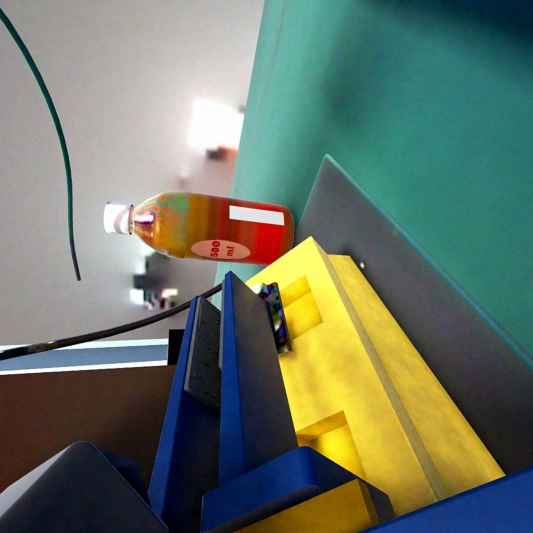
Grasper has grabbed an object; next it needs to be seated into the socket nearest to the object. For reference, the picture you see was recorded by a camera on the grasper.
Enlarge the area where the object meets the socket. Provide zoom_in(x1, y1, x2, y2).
zoom_in(150, 240, 360, 450)
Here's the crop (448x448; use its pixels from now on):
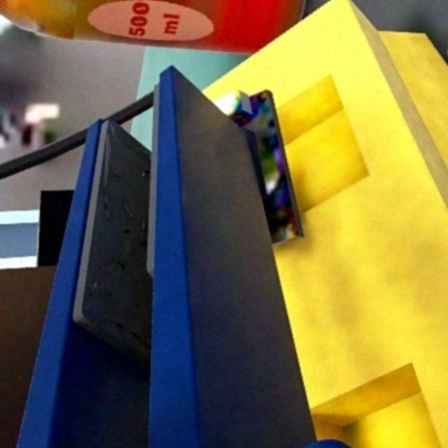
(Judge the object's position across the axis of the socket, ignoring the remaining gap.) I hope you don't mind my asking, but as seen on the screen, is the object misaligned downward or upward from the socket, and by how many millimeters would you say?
Downward, 17.1 mm
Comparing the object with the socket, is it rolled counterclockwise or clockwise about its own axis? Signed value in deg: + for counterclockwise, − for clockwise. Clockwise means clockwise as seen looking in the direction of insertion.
-10.5
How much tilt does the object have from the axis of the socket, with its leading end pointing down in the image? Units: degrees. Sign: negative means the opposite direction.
-7.8
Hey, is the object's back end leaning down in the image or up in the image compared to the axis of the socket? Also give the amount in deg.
Down, 7.8 deg
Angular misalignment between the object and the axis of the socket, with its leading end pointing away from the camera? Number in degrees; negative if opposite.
16.6
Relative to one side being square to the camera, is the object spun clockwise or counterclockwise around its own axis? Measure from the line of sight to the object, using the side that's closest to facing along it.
Counterclockwise
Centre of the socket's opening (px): (292, 154)
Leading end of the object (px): (223, 183)
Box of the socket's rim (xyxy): [231, 72, 369, 244]
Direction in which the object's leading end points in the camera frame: [0.51, 0.33, 0.79]
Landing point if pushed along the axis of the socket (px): (264, 210)
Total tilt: 18.3 deg
